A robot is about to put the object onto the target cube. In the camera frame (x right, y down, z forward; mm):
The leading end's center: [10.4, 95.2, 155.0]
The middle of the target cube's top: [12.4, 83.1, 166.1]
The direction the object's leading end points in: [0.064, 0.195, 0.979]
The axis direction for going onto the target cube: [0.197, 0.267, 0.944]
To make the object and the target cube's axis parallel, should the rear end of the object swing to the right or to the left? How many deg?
left, 8 deg

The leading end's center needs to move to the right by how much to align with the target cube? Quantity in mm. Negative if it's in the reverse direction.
0

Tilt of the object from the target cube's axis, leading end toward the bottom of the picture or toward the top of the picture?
up

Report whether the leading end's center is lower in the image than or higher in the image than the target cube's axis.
lower
